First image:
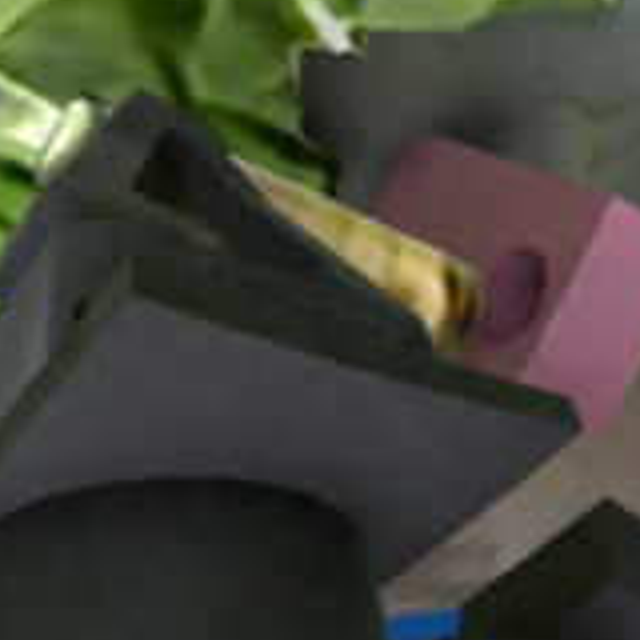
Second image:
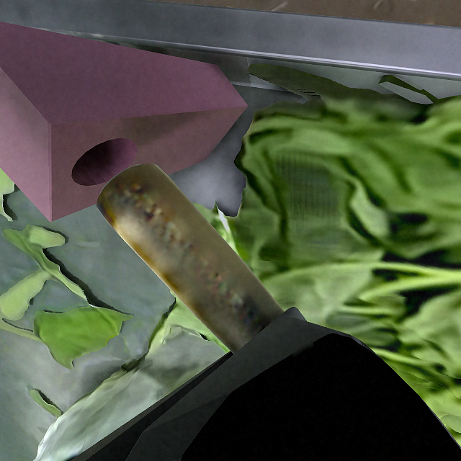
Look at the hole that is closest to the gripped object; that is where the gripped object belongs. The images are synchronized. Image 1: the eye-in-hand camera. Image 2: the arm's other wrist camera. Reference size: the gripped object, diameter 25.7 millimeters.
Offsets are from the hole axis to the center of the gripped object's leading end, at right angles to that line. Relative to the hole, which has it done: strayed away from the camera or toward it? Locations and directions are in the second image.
toward

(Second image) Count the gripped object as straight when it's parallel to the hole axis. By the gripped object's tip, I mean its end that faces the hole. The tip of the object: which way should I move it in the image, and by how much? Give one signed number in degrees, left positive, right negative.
-2°

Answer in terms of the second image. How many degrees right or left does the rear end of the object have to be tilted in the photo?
2° left.

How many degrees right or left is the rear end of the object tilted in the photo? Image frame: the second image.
2° right.
